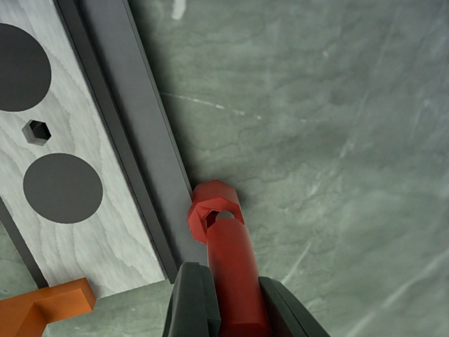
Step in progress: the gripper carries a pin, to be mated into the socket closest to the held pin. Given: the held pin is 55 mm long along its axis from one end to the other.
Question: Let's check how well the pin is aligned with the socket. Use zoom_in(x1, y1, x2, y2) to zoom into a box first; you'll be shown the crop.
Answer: zoom_in(160, 170, 280, 290)
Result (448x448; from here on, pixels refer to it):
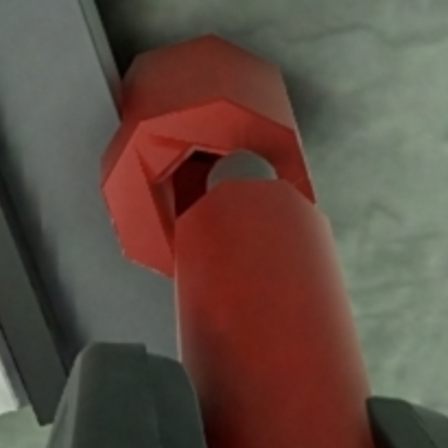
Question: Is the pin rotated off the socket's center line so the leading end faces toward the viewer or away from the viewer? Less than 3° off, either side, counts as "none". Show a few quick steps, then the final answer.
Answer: If it were straight, the pin would be seen about 28° from end-on
It's seen about 28° from end-on
Its rear end leans 28 - 28 = 0°
=> none
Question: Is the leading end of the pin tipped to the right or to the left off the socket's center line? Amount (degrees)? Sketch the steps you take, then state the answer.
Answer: Leading end at (239, 167)
30 mm back along its center line: (269, 375)
If it were straight, that would be at (275, 371)
The difference has a component of 6.6 px to the left
At about 14.72 px/mm, that's 6.6 / 14.72 = 0.4 mm
Its rear end leans asin(0.4 / 30) = 1° that way, so its leading end points to the right
=> 1° right
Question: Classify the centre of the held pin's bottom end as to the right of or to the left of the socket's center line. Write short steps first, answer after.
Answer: Leading end at (239, 167), socket at (210, 196)
Gap along the axis ≈ 2.0 mm
Pushed straight in, it lands at (237, 157)
Its miss has a component of 33.5 px to the right
Scale that way ≈ 11.31 px/mm
Offset = 33.5 / 11.31 = 3.0 mm
=> Right
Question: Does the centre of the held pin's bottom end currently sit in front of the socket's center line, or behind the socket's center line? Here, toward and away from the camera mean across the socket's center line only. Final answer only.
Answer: In front
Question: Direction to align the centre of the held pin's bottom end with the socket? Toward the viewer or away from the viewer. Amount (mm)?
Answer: 3.4 mm away
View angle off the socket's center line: 29°
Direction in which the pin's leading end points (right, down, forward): [-0.07, -0.36, 0.93]
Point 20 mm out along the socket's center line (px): (226, 322)
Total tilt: 1°
